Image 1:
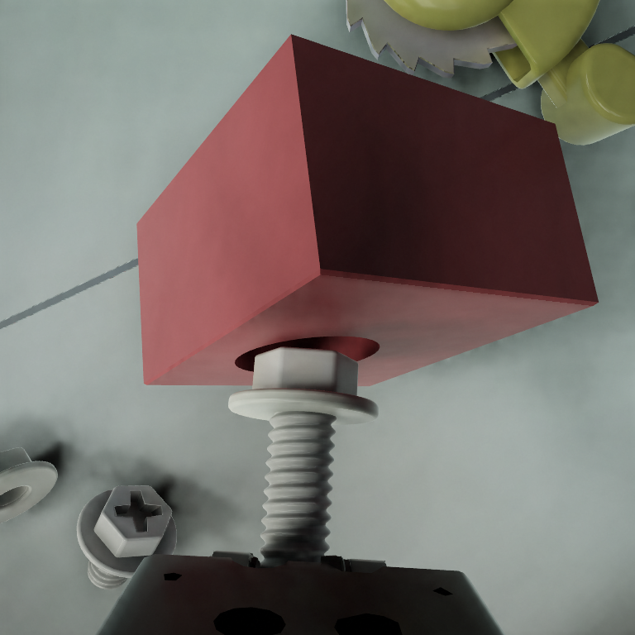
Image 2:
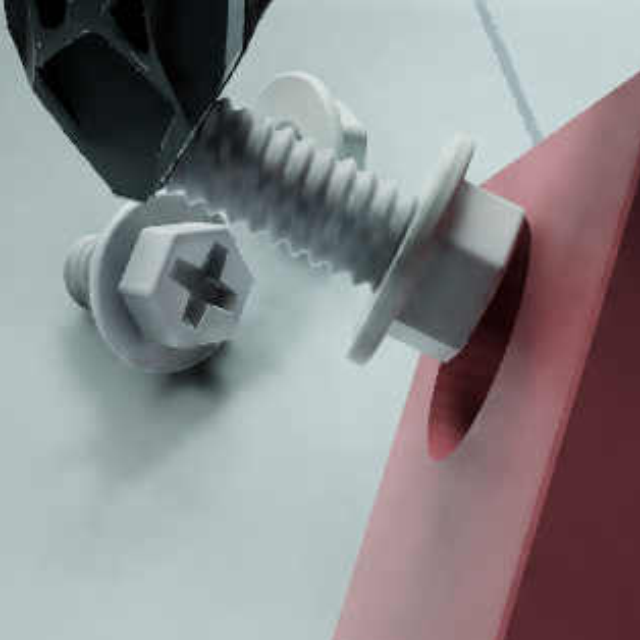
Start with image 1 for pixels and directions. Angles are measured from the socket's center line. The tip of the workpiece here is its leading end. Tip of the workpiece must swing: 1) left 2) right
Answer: 1
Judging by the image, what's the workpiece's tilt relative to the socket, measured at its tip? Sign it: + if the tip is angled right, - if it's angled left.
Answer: 10°
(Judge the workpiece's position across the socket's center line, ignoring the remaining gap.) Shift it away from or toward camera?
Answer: Away
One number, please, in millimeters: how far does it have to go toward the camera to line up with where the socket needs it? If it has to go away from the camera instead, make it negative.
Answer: -9.1 mm
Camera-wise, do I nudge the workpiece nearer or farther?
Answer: farther
